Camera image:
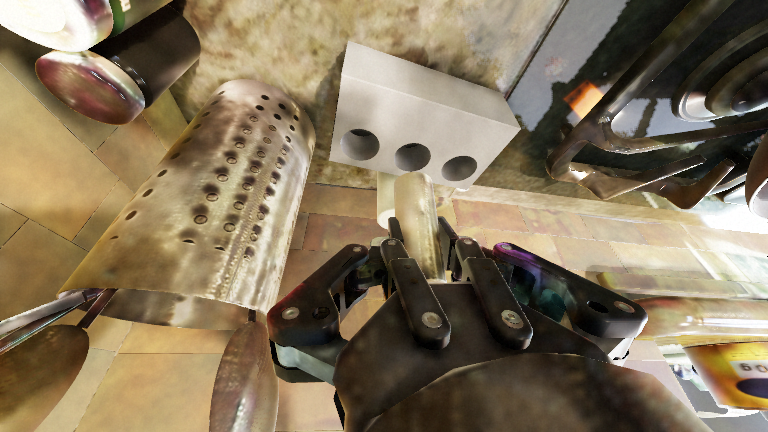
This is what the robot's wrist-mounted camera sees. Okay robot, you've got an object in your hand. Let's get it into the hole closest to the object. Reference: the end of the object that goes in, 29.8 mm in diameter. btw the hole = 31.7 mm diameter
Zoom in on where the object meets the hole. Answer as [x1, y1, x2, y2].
[300, 140, 480, 320]
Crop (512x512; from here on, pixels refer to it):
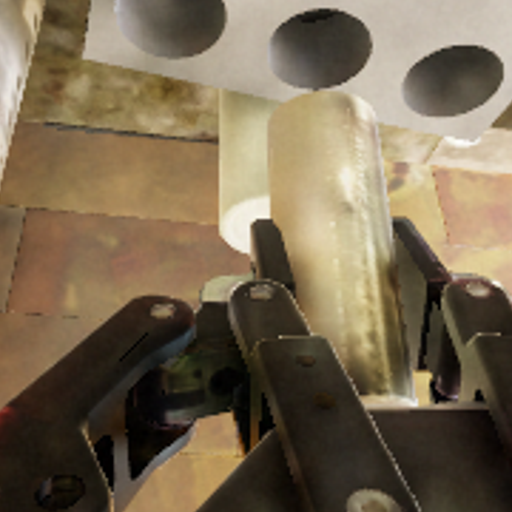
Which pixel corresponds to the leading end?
(320, 125)
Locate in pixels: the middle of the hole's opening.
(319, 51)
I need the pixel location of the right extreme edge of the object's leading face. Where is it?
(375, 118)
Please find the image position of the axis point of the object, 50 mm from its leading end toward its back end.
(336, 293)
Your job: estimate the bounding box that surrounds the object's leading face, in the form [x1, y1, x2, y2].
[266, 88, 375, 157]
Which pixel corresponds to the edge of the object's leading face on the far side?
(324, 156)
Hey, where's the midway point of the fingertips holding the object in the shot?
(326, 255)
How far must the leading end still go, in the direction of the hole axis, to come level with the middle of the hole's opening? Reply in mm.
31.7 mm
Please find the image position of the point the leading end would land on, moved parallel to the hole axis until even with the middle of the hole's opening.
(312, 46)
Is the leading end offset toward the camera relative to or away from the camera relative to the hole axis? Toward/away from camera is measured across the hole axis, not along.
Toward
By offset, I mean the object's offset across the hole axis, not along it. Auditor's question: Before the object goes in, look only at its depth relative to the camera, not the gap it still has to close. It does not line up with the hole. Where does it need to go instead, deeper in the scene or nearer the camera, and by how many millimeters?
Deeper in the scene, 2.2 mm
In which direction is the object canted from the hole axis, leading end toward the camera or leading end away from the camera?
Toward
